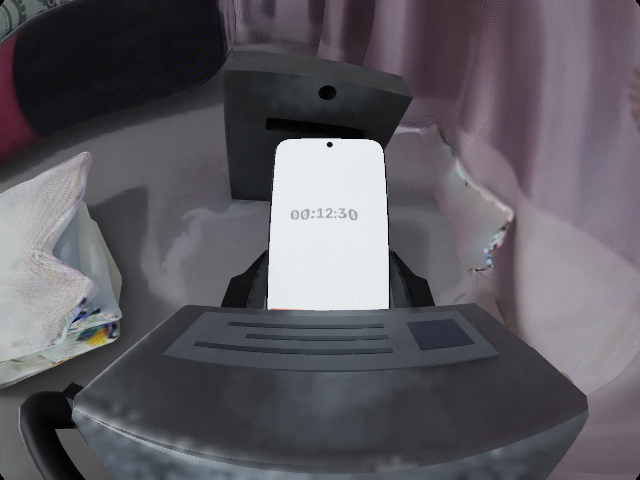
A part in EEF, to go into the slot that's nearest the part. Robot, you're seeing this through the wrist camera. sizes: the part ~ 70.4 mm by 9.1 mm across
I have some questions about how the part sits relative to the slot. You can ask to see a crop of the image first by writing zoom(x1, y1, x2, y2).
zoom(130, 80, 460, 410)
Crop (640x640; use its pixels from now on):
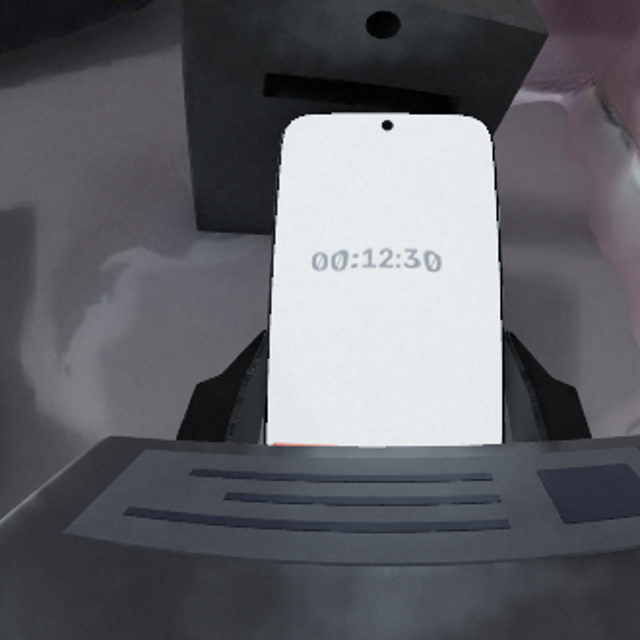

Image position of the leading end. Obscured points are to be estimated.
(387, 117)

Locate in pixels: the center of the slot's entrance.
(363, 95)

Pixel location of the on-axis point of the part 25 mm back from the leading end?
(387, 184)

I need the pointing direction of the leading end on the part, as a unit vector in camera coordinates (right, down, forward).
[0.02, -0.98, 0.18]

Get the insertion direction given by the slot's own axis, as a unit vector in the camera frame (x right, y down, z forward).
[-0.04, -0.90, 0.44]

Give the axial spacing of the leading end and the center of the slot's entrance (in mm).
16

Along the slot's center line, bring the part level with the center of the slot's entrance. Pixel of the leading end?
(384, 86)

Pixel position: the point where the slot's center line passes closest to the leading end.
(365, 125)

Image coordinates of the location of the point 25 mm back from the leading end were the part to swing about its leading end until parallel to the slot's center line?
(392, 172)

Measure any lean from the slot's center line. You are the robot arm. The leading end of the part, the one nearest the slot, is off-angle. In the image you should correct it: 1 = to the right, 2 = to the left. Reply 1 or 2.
2

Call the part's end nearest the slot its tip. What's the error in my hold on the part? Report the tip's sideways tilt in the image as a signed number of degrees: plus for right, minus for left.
4°

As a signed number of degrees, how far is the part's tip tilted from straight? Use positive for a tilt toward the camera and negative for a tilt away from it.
+16°

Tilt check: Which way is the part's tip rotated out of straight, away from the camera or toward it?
The tip is rotated 16° toward the camera.

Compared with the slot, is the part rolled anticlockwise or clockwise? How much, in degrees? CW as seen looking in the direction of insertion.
14 deg anticlockwise

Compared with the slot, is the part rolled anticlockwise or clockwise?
anticlockwise

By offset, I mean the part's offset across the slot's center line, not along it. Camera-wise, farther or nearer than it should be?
Nearer

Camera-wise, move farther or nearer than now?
Farther
